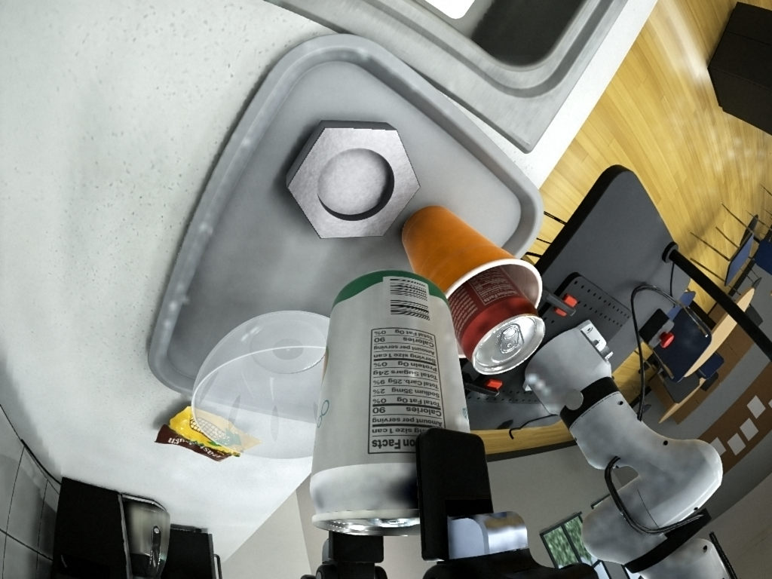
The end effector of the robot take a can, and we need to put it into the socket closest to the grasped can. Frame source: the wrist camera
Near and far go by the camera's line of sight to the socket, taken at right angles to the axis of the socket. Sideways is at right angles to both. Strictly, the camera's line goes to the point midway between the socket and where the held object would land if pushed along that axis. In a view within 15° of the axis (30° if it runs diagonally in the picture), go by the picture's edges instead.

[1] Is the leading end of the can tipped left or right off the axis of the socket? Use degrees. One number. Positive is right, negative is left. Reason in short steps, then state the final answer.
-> Leading end at (390, 303)
50 mm back along its center line: (391, 391)
If it were straight, that would be at (424, 383)
The difference has a component of 33.0 px left
At about 2.48 px/mm, that's 33.0 / 2.48 = 13.3 mm
Its rear end leans asin(13.3 / 50) = 15° that way, so its leading end points right
So: 15

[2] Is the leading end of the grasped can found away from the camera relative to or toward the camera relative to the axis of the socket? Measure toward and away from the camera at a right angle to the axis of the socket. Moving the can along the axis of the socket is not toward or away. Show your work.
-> Leading end at (390, 303), socket at (356, 186)
Gap along the axis ≈ 113.8 mm
Pushed straight in, it lands at (349, 207)
Its miss has a component of 16.5 px away from the camera
Scale that way ≈ 1.18 px/mm
Offset = 16.5 / 1.18 = 14.0 mm
So: Away
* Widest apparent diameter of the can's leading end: 95 px
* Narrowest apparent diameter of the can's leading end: 66 px
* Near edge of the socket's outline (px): (340, 152)
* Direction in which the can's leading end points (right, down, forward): [0.00, -0.68, 0.73]
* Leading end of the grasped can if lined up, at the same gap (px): (402, 274)
